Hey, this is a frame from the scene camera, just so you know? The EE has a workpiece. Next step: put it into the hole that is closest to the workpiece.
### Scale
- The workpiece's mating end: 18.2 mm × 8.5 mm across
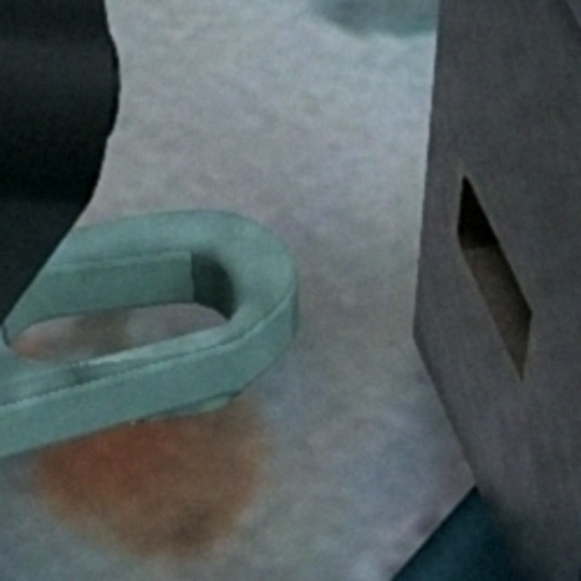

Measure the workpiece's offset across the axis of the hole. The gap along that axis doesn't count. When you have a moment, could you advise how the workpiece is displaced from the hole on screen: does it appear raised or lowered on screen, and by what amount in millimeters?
Raised, 3.0 mm
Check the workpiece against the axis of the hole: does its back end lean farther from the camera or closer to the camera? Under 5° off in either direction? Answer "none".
none
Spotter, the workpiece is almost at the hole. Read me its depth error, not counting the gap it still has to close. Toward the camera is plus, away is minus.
+4.0 mm
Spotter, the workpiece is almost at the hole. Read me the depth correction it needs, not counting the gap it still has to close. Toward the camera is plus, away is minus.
-4.0 mm
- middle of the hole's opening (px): (492, 273)
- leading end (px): (295, 279)
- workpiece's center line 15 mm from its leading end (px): (134, 314)
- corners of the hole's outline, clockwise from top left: (463, 166), (532, 311), (522, 382), (456, 239)
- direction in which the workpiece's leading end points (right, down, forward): [0.94, -0.24, 0.26]
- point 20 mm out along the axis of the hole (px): (290, 313)
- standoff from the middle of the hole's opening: 1.97 cm
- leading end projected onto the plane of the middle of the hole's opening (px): (498, 240)
